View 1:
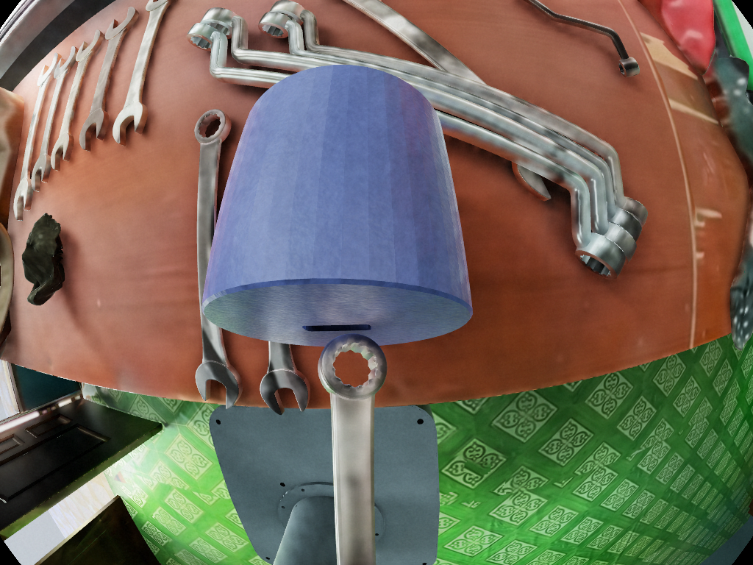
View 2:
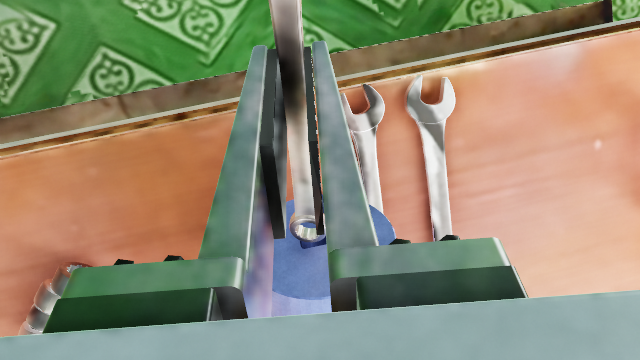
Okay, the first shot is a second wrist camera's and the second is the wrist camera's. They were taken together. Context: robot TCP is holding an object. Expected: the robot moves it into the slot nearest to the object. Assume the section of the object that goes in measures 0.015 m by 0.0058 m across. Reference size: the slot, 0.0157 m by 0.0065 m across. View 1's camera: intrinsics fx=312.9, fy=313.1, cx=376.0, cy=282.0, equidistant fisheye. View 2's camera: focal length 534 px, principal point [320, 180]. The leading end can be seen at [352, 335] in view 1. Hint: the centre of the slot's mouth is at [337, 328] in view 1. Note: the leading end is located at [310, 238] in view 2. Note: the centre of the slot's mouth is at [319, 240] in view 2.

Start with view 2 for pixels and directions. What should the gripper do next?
Tilt the object's back end 7° farther from the camera, pivoting on its leading end. Twist it 19° counterclockwise, as seen from its back end. Move the object 3.5 mm right. Then guide it straight in.
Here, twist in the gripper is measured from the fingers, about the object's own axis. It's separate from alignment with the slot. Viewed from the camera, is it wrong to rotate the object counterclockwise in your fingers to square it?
No
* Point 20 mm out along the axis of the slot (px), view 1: [337, 416]
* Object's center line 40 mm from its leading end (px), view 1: [355, 514]
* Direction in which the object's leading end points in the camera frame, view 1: [-0.03, -0.89, 0.46]
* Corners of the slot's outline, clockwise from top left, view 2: [298, 238], [336, 230], [340, 241], [301, 249]
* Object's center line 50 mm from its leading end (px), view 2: [299, 139]
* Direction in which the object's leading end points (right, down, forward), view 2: [0.06, 0.73, 0.68]
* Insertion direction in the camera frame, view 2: [0.08, 0.81, 0.58]
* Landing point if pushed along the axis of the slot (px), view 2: [310, 241]
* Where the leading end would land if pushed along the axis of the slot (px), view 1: [352, 328]
